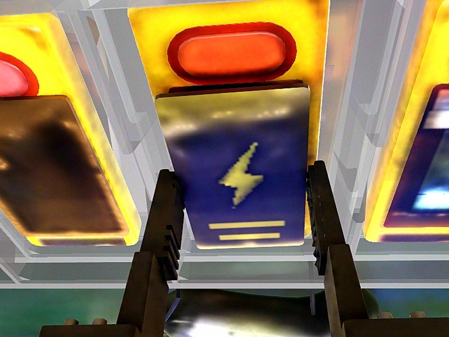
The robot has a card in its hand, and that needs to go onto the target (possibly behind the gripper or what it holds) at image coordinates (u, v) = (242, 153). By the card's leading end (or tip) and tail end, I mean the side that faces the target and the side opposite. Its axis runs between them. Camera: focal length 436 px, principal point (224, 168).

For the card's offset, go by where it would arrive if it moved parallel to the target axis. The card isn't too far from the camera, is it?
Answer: Yes, it is.
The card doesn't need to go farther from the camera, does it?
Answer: No, it doesn't.
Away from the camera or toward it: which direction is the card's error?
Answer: Away from the camera.
